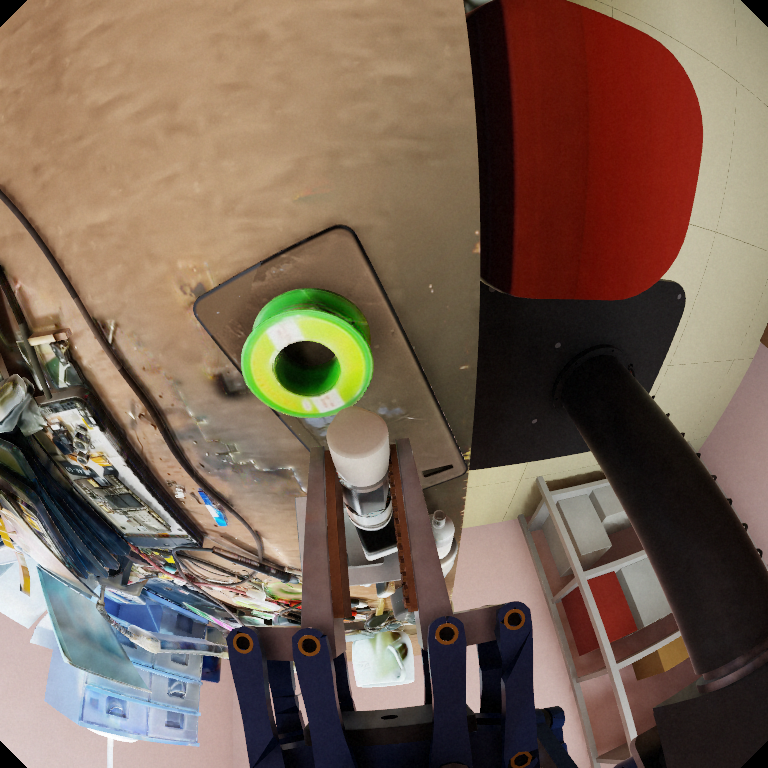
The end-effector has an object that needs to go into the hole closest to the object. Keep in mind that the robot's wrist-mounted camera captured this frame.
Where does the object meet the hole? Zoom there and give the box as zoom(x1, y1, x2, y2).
zoom(260, 370, 530, 640)
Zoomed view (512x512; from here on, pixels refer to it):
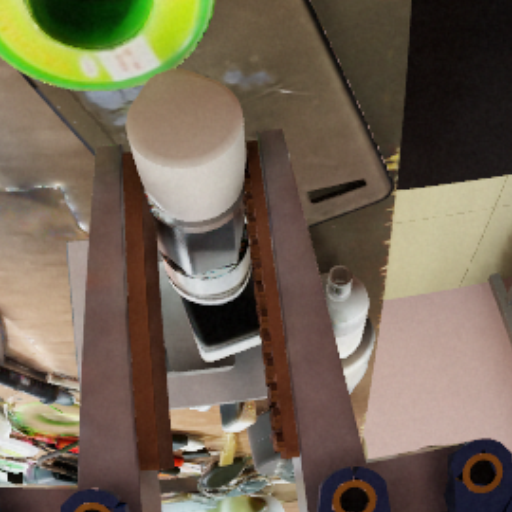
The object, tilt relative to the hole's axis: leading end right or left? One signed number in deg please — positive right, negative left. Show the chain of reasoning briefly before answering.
Leading end at (222, 306)
50 mm back along its center line: (206, 209)
If it were straight, that would be at (209, 291)
The difference has a component of 4.1 px left
At about 5.74 px/mm, that's 4.1 / 5.74 = 0.7 mm
Its back end leans asin(0.7 / 50) = 1° that way, so its leading end points right
Answer: 1
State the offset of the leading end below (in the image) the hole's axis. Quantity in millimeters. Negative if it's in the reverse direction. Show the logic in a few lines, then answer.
Leading end at (222, 306), hole at (186, 317)
Gap along the axis ≈ 6.9 mm
Pushed straight in, it lands at (224, 308)
Its miss has a component of 9.3 px up in the image
Scale that way ≈ 3.89 px/mm
Offset = 9.3 / 3.89 = 2.4 mm
Answer: -2.4
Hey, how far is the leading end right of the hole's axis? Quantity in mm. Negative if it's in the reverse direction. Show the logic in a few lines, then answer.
Leading end at (222, 306), hole at (186, 317)
Gap along the axis ≈ 6.9 mm
Pushed straight in, it lands at (224, 308)
Its miss has a component of 37.3 px right
Scale that way ≈ 3.99 px/mm
Offset = 37.3 / 3.99 = 9.3 mm
Answer: 9.3
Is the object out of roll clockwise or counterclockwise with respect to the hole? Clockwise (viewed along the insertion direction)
Counterclockwise
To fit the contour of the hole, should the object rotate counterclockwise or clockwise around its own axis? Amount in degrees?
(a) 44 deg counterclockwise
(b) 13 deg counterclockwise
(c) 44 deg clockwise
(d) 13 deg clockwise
d
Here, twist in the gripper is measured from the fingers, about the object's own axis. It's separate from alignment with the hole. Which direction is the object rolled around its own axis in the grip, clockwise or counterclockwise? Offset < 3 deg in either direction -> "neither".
Counterclockwise
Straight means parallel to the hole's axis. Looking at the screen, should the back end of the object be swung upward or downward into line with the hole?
downward
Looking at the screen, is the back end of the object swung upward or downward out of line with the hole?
upward
